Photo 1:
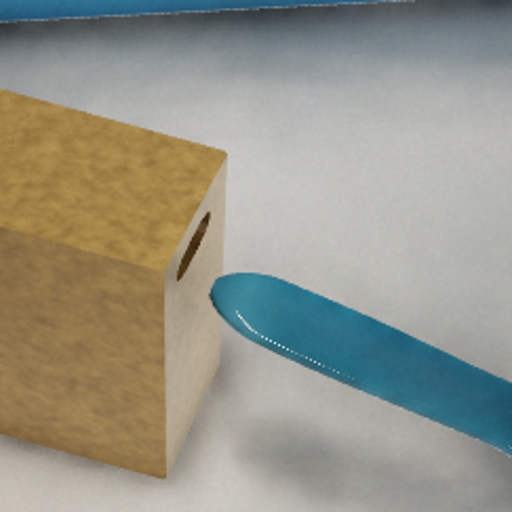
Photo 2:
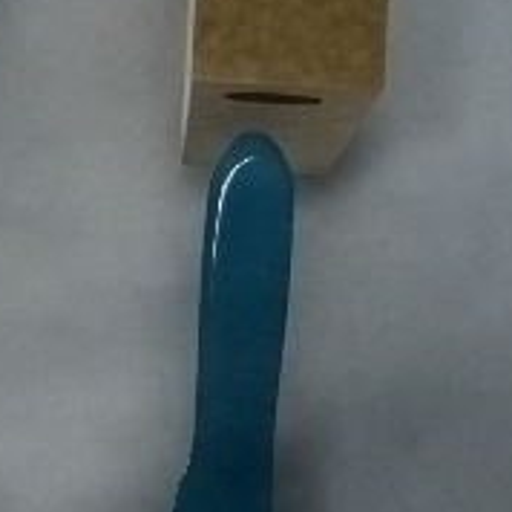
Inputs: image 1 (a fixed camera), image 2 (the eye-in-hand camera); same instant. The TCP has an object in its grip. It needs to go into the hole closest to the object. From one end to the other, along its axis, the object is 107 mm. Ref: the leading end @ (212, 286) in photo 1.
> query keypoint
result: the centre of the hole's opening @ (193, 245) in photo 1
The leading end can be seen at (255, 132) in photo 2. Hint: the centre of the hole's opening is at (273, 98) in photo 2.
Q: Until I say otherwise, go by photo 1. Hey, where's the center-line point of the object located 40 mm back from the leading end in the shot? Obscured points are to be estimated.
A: (467, 396)
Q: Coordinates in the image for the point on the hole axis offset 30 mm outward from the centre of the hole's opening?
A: (398, 302)
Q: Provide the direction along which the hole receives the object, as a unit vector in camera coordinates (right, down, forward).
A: [-0.96, -0.27, 0.01]
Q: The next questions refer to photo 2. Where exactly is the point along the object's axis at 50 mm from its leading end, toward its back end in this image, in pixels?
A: (234, 468)
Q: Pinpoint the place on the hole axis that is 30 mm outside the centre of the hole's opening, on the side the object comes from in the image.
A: (263, 310)
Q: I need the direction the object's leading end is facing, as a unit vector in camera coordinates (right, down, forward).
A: [0.05, -0.99, -0.16]
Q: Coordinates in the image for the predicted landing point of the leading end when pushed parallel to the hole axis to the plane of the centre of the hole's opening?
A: (256, 108)
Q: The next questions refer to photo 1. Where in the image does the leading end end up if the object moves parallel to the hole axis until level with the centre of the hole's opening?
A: (188, 279)
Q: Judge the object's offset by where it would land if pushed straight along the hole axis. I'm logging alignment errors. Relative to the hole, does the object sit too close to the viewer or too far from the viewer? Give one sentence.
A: It sits too far from the viewer.
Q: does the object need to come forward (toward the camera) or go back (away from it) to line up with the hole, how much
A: forward, 2.2 mm
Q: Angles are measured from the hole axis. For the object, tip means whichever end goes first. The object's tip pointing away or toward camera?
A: toward
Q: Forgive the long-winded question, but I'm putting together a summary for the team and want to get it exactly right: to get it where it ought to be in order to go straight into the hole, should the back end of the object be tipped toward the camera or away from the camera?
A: Toward
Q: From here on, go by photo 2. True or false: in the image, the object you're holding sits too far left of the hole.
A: True
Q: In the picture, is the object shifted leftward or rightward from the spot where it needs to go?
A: It's shifted leftward.
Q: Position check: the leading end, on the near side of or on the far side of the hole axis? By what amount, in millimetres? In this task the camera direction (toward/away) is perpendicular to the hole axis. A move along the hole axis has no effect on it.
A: Far side, 4.8 mm
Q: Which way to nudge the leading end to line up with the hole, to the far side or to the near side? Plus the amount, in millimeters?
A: Near side, 4.8 mm
